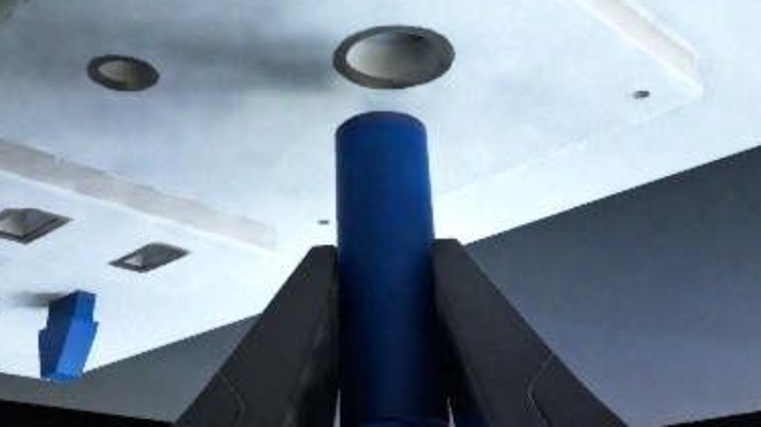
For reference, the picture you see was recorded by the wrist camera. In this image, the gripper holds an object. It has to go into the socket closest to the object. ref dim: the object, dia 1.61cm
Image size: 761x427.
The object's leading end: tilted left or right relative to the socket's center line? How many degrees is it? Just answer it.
0.9 degrees left

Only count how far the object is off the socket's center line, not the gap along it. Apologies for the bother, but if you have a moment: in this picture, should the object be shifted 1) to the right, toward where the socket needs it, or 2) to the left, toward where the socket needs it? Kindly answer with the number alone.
1

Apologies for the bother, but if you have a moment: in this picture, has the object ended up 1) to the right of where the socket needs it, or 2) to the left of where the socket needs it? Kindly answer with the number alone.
2

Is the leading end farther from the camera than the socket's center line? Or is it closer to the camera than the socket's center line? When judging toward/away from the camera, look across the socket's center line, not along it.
farther

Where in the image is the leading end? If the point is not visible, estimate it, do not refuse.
(380,131)

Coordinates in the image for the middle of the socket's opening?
(393,58)

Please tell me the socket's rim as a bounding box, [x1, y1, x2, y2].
[346, 32, 441, 82]

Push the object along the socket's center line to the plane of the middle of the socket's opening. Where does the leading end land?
(378,68)
